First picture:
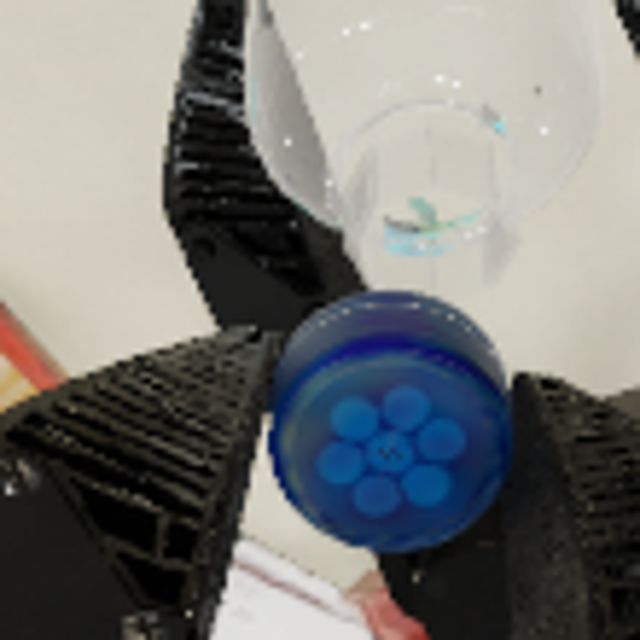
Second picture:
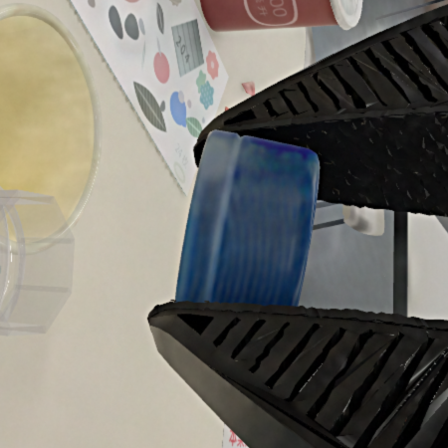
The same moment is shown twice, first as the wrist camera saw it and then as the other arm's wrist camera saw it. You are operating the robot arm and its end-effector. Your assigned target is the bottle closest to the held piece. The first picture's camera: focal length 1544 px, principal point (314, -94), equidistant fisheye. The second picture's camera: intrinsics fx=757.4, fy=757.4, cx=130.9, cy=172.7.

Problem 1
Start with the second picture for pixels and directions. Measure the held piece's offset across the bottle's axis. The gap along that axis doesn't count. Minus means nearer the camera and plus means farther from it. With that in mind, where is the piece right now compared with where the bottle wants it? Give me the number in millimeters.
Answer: +3 mm
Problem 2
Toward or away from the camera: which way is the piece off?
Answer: Away from the camera
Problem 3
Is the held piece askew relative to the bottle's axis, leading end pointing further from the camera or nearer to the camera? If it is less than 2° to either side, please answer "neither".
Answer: nearer
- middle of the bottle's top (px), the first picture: (433, 247)
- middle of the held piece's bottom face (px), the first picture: (390, 397)
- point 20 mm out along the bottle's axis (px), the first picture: (438, 347)
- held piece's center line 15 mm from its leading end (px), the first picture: (390, 447)
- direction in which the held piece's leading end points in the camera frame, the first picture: [0.04, -0.11, 0.99]
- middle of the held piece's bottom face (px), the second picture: (194, 228)
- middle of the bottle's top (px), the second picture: (32, 262)
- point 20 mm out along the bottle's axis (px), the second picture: (132, 266)
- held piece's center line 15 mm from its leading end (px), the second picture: (291, 247)
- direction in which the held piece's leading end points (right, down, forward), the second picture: [-0.97, -0.17, 0.17]
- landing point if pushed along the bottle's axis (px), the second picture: (44, 228)
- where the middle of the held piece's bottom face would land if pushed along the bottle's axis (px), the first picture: (387, 246)
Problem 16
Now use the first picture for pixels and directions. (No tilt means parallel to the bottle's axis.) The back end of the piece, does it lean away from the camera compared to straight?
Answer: No
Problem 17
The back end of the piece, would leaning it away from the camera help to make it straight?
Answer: Yes
